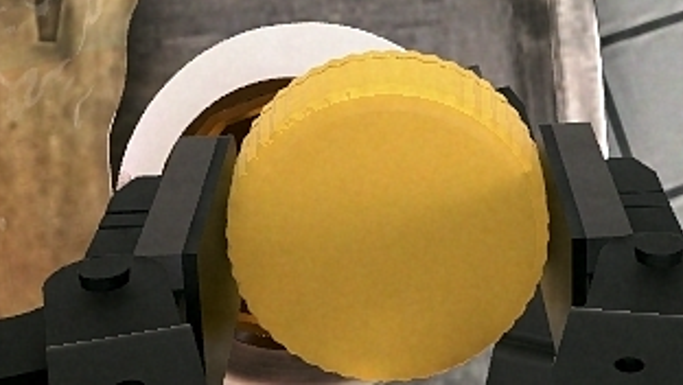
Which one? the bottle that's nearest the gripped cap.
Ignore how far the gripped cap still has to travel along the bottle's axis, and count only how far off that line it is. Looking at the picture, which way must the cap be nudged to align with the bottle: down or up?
Down
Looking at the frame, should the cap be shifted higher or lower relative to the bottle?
Lower
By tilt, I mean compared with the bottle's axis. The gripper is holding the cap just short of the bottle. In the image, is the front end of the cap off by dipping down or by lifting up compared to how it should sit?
up
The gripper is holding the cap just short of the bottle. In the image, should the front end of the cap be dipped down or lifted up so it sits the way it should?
down
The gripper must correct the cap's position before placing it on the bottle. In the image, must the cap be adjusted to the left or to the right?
To the left
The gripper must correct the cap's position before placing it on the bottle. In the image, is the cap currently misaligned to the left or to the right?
To the right
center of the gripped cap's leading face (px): [389, 197]
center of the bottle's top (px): [281, 215]
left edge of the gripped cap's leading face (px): [232, 198]
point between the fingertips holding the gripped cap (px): [388, 216]
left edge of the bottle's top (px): [158, 215]
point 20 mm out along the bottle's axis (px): [266, 220]
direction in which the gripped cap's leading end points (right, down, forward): [-0.05, -0.27, 0.96]
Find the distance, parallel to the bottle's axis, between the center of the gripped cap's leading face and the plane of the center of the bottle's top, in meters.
Hard to tell from nearly end-on: probably 0.002 to 0.025 m. A look from the side would help.
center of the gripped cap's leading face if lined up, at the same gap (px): [266, 219]
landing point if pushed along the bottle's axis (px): [392, 194]
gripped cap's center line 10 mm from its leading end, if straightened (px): [387, 198]
